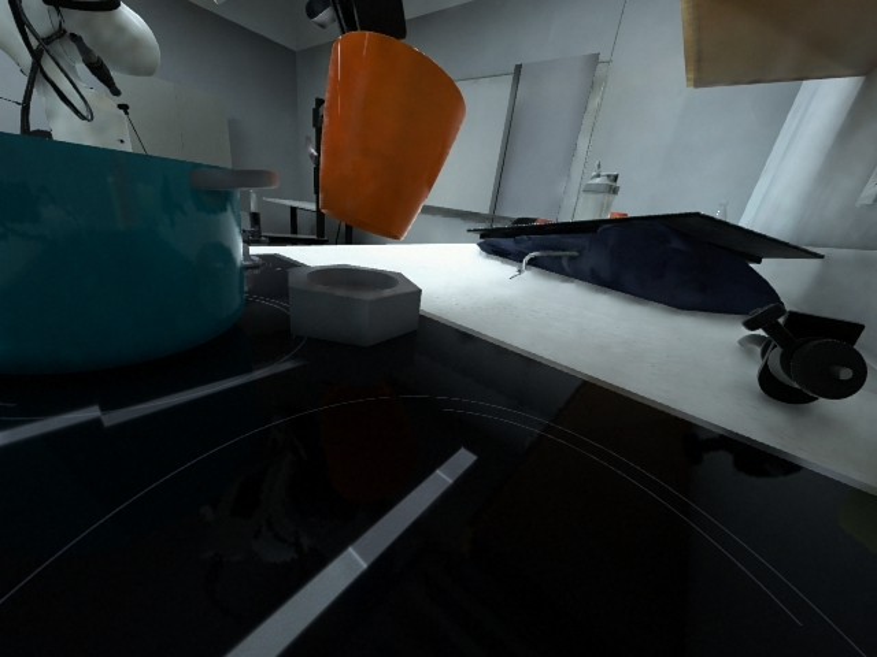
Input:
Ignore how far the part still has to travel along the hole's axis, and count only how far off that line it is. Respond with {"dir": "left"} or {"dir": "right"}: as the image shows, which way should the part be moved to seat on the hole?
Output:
{"dir": "left"}

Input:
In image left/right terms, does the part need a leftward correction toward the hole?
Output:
Yes

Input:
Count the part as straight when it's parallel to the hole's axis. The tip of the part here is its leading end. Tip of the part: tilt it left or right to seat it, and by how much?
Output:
Right by 13.7°

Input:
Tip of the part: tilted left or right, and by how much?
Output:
Left by 13.7°

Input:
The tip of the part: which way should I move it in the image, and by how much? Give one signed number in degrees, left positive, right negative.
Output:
-13.7°

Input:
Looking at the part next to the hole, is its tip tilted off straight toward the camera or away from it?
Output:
Its tip is tilted off toward the camera.

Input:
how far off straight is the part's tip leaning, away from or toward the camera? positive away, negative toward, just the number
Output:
-10.6°

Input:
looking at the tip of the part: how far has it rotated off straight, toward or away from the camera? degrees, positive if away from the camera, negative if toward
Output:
-10.6°
